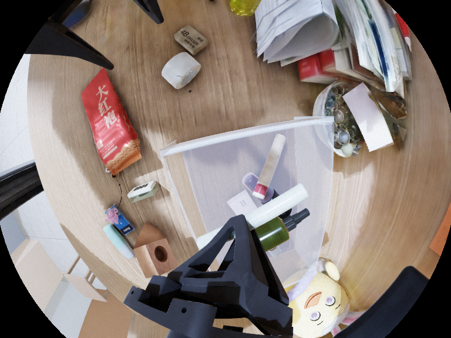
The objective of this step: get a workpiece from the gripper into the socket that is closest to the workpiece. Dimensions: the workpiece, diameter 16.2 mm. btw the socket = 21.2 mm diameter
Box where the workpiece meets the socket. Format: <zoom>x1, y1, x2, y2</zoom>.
<zoom>130, 190, 230, 290</zoom>
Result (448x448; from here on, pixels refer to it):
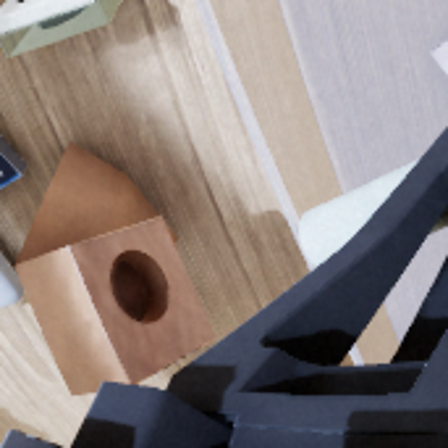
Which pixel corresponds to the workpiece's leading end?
[321, 243]
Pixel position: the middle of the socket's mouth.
[140, 286]
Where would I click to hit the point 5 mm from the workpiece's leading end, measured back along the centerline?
[338, 236]
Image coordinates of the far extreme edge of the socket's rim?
[166, 278]
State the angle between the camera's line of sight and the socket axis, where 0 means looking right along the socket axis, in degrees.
42
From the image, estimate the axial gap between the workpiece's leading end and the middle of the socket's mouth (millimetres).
62.6
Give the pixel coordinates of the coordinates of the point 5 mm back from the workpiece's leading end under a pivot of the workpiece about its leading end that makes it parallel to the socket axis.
[338, 237]
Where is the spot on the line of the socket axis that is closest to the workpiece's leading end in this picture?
[314, 228]
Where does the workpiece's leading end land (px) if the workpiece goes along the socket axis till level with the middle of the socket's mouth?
[146, 299]
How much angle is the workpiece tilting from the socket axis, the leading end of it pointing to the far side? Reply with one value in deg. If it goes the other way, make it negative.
-1
